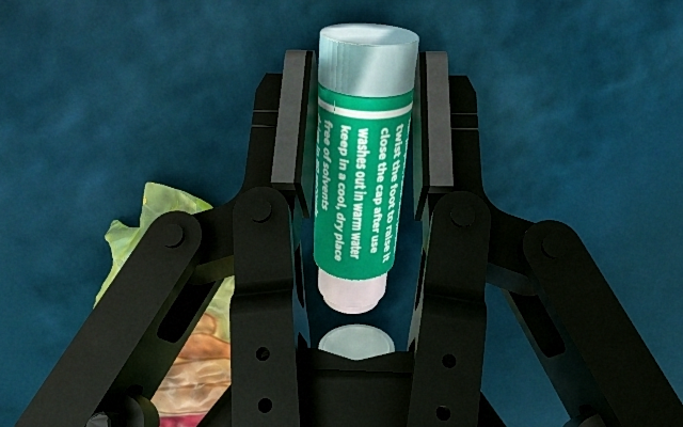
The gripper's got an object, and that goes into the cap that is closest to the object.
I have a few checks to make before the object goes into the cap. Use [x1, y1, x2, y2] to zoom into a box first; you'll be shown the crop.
[170, 60, 530, 420]
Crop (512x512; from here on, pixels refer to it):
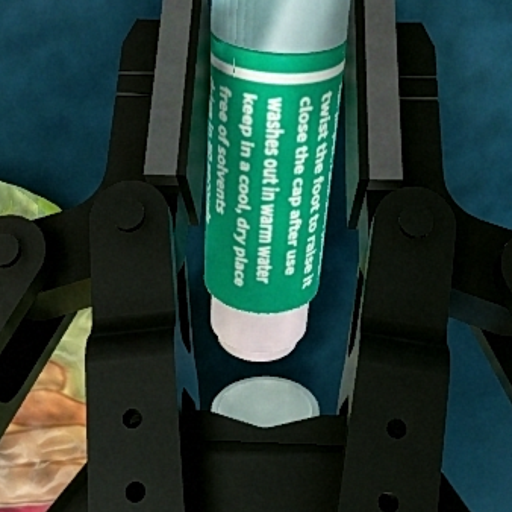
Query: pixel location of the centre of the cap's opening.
(264, 407)
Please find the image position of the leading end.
(257, 335)
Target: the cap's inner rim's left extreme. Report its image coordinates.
(218, 408)
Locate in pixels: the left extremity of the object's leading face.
(217, 334)
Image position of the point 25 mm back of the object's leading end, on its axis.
(263, 246)
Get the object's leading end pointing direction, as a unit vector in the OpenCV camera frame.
[-0.05, 0.86, 0.50]
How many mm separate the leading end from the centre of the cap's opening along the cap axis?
19.2 mm
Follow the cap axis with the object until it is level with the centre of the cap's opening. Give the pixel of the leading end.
(258, 401)
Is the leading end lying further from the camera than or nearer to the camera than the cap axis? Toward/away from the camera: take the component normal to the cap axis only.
further
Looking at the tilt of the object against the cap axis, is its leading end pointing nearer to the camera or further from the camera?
further
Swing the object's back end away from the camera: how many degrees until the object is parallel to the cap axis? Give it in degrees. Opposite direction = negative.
+6
